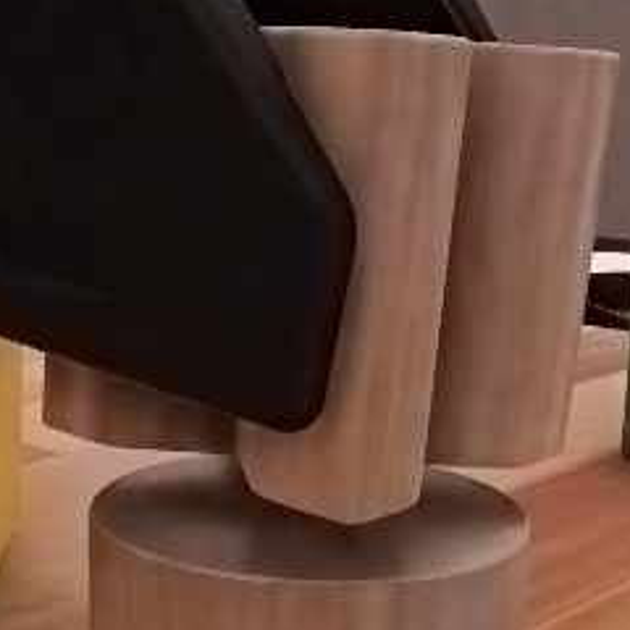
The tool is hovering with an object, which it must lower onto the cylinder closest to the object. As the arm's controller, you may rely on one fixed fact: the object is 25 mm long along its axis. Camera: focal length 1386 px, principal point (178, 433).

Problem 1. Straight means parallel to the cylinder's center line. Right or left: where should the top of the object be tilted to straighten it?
left
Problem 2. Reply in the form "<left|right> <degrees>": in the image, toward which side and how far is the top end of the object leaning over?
right 3
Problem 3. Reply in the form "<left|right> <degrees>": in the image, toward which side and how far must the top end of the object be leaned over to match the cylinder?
left 3
